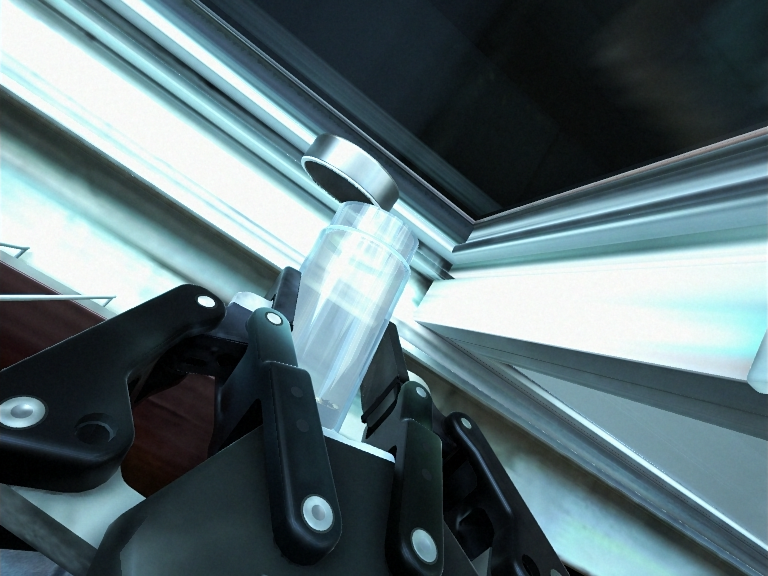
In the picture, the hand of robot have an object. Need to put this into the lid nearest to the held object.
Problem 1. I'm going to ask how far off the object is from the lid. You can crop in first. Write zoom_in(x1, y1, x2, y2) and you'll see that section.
zoom_in(230, 100, 540, 410)
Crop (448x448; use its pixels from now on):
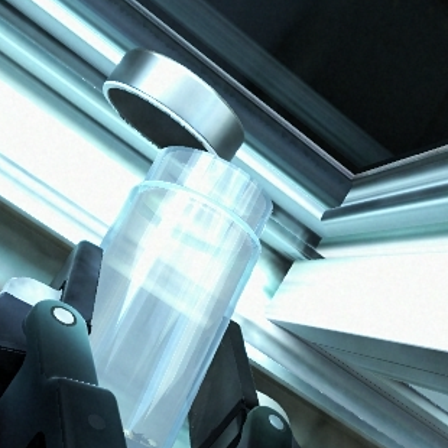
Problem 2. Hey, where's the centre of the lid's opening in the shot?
(162, 132)
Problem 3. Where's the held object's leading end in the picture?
(214, 184)
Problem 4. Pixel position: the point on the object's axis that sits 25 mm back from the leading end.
(179, 256)
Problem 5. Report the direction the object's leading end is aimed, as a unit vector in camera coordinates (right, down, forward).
[0.41, -0.87, 0.27]
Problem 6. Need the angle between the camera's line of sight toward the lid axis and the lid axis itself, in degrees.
75.8
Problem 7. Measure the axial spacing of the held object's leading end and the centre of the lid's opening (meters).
0.0053
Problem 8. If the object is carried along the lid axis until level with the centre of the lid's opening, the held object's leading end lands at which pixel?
(223, 170)
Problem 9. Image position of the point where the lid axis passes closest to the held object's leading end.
(153, 146)
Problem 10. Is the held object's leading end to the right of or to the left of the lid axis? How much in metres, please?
0.0218 m right
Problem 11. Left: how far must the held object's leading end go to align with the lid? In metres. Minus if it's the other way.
0.0218
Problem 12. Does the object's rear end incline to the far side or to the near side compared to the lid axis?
Near side
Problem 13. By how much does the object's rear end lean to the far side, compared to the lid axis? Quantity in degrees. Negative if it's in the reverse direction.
-10.6
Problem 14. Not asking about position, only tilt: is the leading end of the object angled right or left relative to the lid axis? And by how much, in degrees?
6.5° left
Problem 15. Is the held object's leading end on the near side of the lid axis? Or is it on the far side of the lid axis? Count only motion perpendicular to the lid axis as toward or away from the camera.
Near side
